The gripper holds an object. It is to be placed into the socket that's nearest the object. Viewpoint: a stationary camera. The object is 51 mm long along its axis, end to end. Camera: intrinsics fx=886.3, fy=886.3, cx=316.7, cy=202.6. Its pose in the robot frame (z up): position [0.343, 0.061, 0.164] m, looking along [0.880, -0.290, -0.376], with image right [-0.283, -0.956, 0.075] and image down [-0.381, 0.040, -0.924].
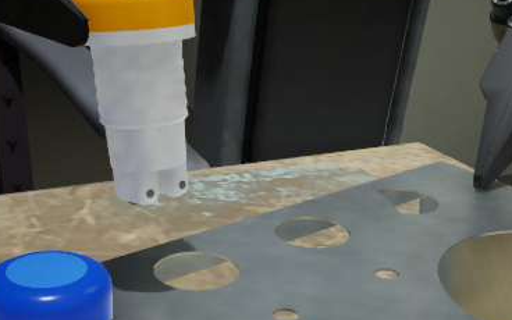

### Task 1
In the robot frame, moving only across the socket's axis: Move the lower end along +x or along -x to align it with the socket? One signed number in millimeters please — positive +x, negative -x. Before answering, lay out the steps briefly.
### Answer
Move right ≈ 10.9 mm, along [-0.15, -0.99, 0.00]
Move to the far side ≈ 2.3 mm, along [0.99, -0.15, 0.00]
x: 10.9 × -0.15 + 2.3 × 0.99 = 0.6 mm
Final answer: 0.6
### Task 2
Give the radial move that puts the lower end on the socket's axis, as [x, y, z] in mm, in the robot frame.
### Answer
[0.7, -11.1, 0.0]
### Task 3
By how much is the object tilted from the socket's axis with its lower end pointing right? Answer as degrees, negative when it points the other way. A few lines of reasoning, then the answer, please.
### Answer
Lower end at (152, 198)
30 mm back along its center line: (139, 73)
If it were straight, that would be at (153, 75)
The difference has a component of 14.5 px left
At about 4.46 px/mm, that's 14.5 / 4.46 = 3.3 mm
Its rear end leans asin(3.3 / 30) = 6° that way, so its lower end points right
Final answer: 6
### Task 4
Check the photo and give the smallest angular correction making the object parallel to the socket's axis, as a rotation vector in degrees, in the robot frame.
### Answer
[5, -8, 0]
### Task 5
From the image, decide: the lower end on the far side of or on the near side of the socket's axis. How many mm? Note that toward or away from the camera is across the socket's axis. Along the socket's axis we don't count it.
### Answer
2.3 mm to the near side
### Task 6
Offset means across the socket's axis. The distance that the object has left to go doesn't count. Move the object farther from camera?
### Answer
Yes
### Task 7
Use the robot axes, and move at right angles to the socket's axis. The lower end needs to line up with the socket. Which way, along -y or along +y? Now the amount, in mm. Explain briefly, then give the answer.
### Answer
Move right ≈ 10.9 mm, along [-0.15, -0.99, 0.00]
Move to the far side ≈ 2.3 mm, along [0.99, -0.15, 0.00]
y: 10.9 × -0.99 + 2.3 × -0.15 = -11.1 mm
Final answer: 11.1 mm -y
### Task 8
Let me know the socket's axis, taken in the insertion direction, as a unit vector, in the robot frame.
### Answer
[0.00, 0.00, -1.00]
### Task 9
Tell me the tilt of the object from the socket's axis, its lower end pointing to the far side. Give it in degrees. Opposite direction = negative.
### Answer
-7
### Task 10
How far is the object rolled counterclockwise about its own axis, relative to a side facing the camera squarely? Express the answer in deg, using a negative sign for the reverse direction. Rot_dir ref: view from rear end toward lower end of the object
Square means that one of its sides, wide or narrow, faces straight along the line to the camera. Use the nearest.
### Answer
34
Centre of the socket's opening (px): (196, 270)
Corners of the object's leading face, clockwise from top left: (115, 201), (162, 188), (190, 195), (143, 209)
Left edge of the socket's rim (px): (153, 269)
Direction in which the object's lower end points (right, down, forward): [0.05, 0.96, 0.28]
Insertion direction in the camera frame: [-0.07, 0.92, 0.38]
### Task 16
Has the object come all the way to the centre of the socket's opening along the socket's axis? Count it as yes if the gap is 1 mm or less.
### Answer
No
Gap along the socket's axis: 20.2 mm
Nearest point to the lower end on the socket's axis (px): (198, 195)
